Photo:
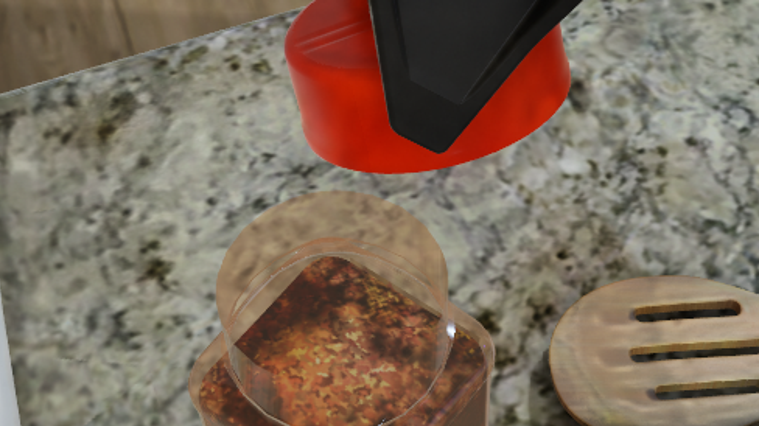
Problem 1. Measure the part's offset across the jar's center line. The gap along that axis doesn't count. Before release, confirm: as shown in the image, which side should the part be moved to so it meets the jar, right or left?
Left
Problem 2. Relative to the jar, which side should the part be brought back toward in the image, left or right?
Left
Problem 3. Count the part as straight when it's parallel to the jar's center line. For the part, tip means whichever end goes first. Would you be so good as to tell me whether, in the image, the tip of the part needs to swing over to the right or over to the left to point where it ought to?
It needs to swing 9.2° over to the left.
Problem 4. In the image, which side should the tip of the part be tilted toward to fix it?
Left
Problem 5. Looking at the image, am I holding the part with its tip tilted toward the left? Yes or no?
No
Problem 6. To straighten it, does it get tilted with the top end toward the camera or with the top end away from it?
Top toward
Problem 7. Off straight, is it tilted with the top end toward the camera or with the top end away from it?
Top away
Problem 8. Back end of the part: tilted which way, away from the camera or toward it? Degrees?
Away from the camera, 21.9°
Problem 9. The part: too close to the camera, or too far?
Too far
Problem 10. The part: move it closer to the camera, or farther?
Closer
